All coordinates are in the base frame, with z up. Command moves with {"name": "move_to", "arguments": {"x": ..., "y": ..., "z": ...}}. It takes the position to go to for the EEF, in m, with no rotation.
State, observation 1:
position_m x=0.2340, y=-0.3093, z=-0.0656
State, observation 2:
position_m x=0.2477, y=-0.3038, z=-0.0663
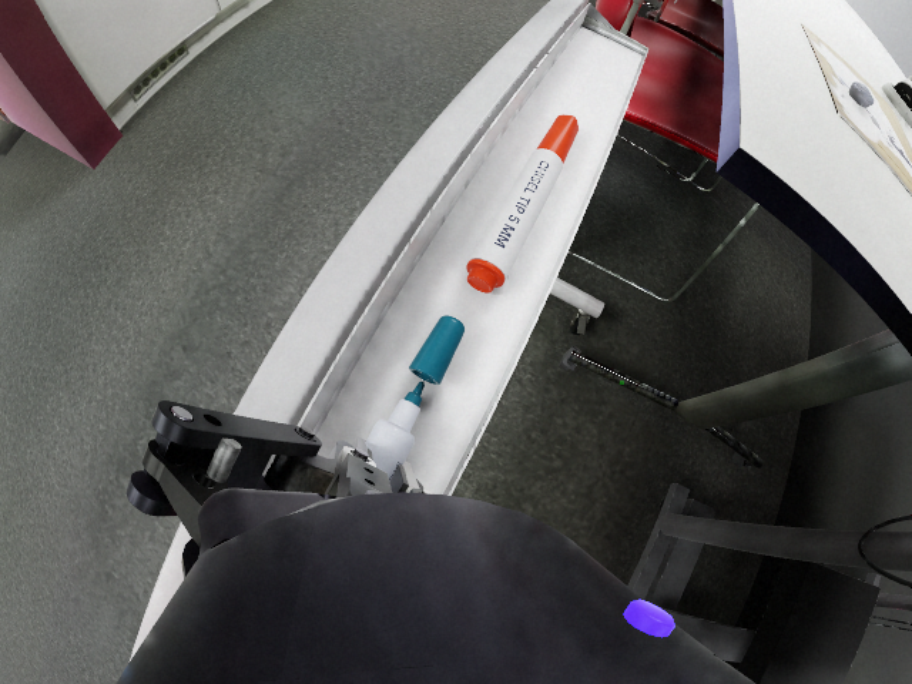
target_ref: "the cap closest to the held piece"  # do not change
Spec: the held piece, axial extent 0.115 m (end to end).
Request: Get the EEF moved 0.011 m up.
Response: {"name": "move_to", "arguments": {"x": 0.2477, "y": -0.3038, "z": -0.0553}}
